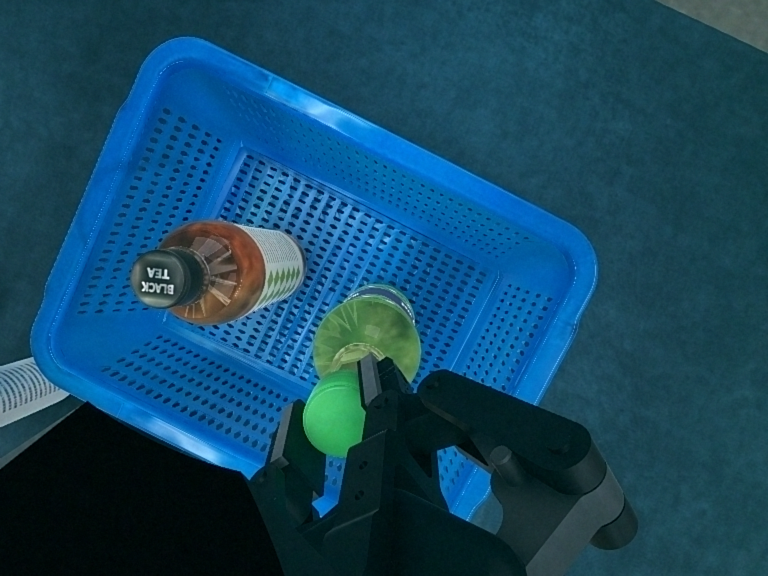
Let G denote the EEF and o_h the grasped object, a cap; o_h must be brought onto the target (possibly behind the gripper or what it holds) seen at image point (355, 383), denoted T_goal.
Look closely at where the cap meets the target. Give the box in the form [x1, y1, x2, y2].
[290, 330, 420, 460]
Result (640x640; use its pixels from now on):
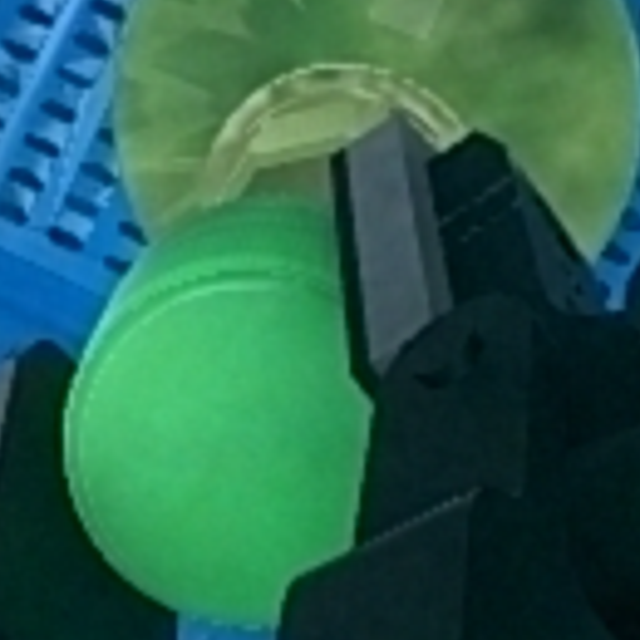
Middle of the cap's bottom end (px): (278, 369)
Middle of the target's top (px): (323, 262)
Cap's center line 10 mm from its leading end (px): (262, 412)
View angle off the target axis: 19°
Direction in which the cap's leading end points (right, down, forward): [0.04, -0.07, 1.00]
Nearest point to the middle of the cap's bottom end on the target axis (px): (296, 343)
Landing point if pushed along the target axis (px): (308, 286)
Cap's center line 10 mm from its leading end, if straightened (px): (262, 414)

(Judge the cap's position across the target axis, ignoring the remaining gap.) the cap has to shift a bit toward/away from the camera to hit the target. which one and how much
toward, 3 mm

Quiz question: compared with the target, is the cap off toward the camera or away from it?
Away from it

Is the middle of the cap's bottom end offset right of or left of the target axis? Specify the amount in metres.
0.001 m left

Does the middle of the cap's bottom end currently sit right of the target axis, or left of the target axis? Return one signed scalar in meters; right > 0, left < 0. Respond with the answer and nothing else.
-0.001
